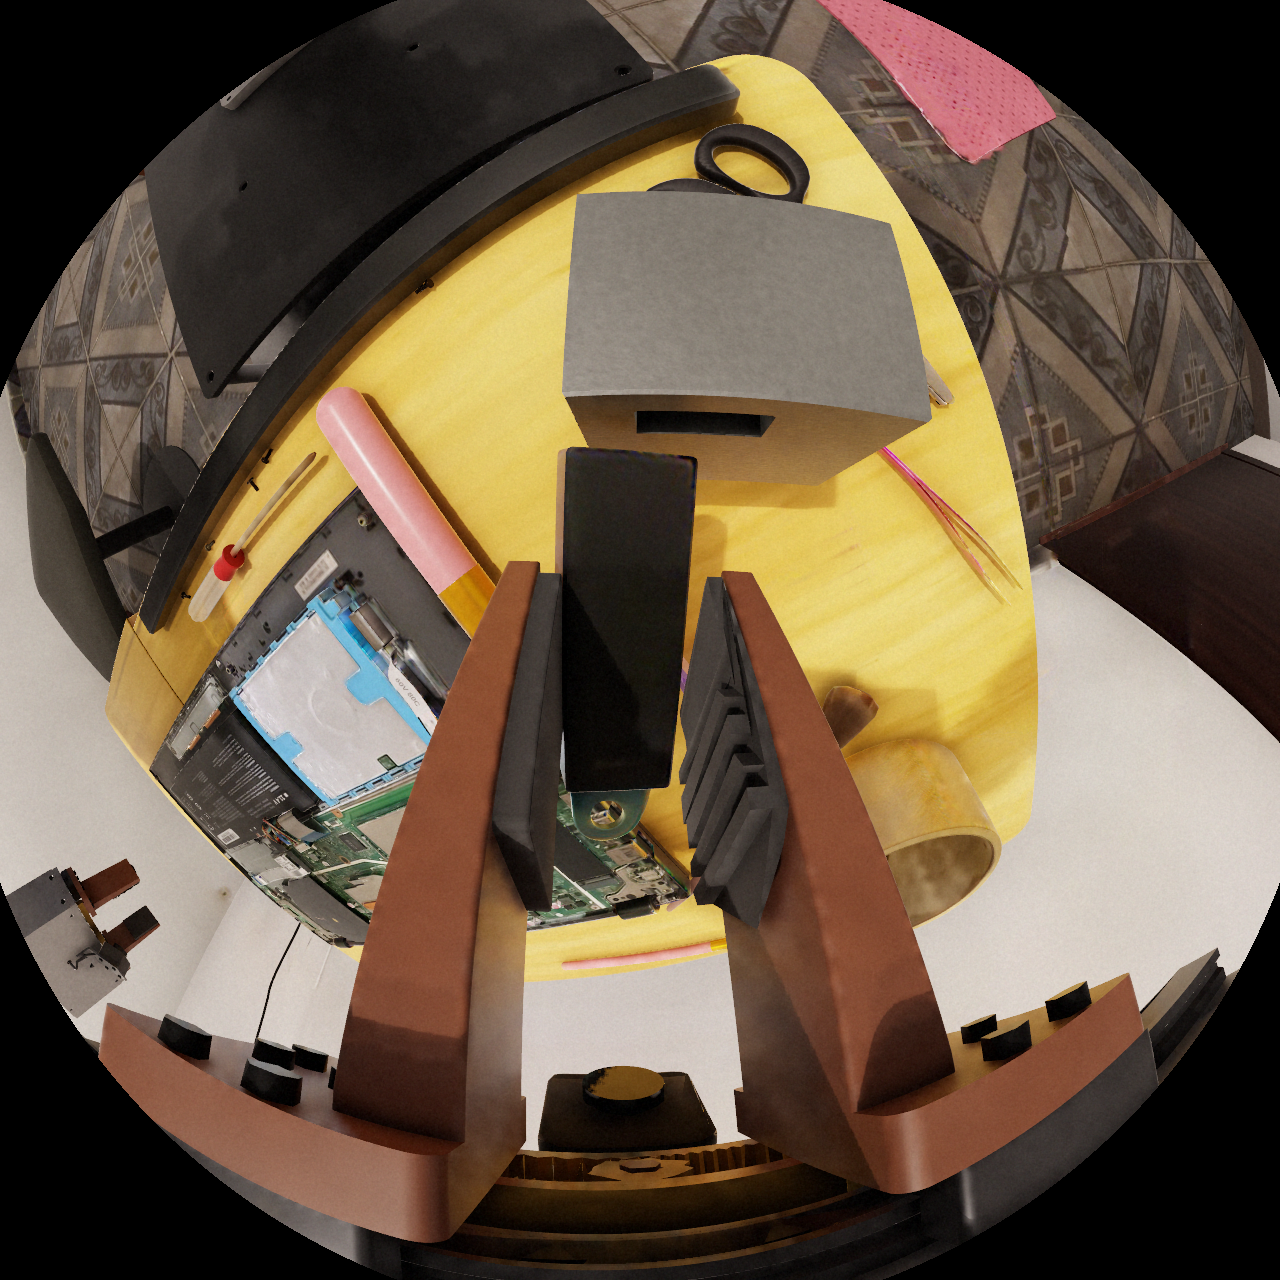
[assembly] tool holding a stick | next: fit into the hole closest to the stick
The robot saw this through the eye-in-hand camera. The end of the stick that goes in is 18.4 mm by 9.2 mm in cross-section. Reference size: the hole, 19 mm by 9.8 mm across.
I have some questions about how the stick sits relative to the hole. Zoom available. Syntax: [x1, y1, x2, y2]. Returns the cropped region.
[400, 340, 1110, 1050]
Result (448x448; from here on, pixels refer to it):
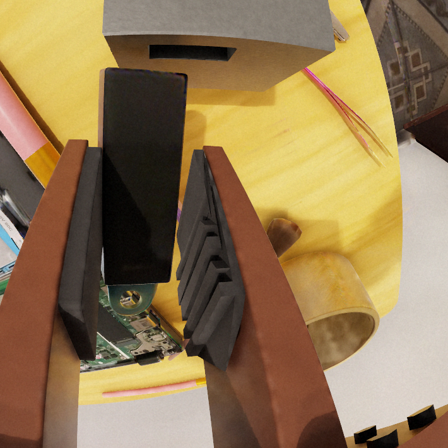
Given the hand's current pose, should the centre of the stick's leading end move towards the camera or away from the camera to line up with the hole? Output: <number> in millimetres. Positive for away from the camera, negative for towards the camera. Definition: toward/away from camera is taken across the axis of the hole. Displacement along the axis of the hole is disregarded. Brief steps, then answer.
Leading end at (143, 69), hole at (191, 52)
Gap along the axis ≈ 4.3 mm
Pushed straight in, it lands at (143, 51)
Its miss has a component of 1.2 px towards the camera
Scale that way ≈ 1.47 px/mm
Offset = 1.2 / 1.47 = 0.8 mm
Final answer: 0.8
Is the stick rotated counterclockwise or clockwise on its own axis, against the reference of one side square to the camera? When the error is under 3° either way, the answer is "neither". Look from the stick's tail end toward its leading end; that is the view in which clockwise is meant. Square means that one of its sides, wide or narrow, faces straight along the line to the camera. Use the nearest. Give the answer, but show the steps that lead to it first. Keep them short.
Across its leading end, its midline runs from (102, 67) to (181, 73)
Square to the camera, that would run from (102, 68) to (183, 72)
So it's rolled about 15° clockwise
Final answer: Clockwise
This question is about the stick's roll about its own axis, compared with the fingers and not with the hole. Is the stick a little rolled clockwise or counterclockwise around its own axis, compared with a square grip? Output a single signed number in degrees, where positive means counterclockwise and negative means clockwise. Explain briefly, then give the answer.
Across its leading end, its midline runs from (102, 67) to (181, 73)
Square in the fingers, that would run from (102, 68) to (183, 72)
So it's rolled about 13° clockwise
Final answer: -13
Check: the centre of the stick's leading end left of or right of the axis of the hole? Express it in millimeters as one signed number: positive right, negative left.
-10.6
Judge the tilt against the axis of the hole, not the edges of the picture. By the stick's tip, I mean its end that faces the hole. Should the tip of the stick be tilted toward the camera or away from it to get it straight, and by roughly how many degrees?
Away from the camera, 14°
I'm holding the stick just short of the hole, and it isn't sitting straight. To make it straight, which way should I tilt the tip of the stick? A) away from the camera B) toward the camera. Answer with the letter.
A
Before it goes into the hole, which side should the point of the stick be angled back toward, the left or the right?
It should be angled back toward the left.
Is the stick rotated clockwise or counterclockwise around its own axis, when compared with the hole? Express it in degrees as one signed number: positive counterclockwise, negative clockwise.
-19
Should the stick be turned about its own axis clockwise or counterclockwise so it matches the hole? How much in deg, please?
19° counterclockwise
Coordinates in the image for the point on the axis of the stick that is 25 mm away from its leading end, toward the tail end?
(136, 177)
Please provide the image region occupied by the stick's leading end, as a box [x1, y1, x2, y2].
[99, 66, 189, 73]
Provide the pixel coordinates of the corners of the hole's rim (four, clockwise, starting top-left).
(147, 44), (237, 48), (227, 61), (149, 59)
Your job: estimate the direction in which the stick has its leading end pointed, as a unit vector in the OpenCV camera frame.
[0.07, -0.93, -0.35]
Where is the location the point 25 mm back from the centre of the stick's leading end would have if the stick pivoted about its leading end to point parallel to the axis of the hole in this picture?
(142, 183)
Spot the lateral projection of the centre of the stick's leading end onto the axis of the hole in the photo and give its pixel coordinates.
(191, 70)
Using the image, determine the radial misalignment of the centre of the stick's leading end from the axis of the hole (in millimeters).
10.7
